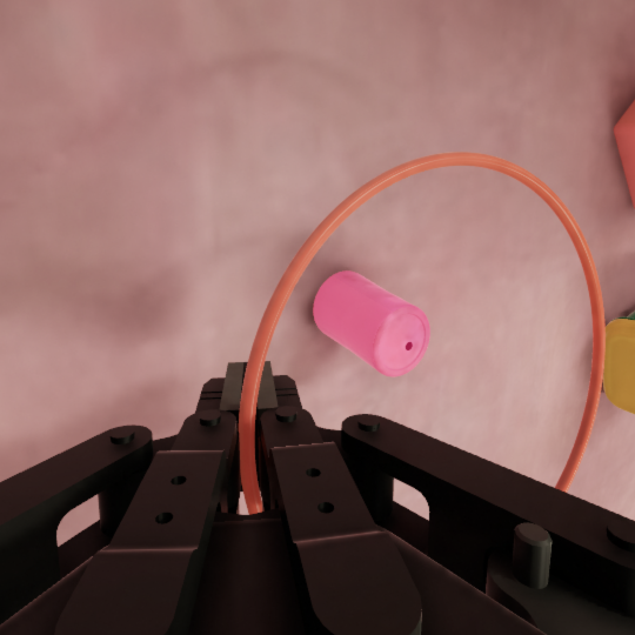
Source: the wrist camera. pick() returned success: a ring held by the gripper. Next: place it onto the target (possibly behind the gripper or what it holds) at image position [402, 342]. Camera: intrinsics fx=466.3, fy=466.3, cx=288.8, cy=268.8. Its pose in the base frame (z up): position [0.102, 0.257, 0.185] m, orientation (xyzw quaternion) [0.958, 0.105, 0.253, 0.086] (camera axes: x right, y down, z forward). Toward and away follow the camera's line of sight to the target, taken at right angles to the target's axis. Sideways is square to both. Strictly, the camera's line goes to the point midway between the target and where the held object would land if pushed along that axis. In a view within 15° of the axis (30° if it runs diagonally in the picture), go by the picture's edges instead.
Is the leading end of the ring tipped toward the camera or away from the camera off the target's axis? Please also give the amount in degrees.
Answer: 5° away
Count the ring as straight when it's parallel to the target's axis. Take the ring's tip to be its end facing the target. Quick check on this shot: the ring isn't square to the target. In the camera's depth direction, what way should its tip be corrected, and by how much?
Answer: Toward the camera, 5°
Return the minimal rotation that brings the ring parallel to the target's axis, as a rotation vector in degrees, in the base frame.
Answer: [7, 3, 0]
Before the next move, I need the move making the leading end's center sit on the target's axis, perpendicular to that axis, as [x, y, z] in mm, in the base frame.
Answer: [1.8, 5.4, 0.0]
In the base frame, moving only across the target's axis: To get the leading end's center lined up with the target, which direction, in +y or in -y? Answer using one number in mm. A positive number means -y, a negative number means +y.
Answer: -5.4
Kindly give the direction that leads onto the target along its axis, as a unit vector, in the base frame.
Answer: [0.00, 0.00, -1.00]
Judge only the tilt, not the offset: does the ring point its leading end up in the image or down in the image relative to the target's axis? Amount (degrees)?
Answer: 6° down
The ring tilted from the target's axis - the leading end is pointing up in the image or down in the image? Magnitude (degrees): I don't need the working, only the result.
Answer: 6° down
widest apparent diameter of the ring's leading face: 480 px
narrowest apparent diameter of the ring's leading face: 340 px
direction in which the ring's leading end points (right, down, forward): [-0.45, -0.09, 0.89]
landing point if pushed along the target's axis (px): (395, 355)
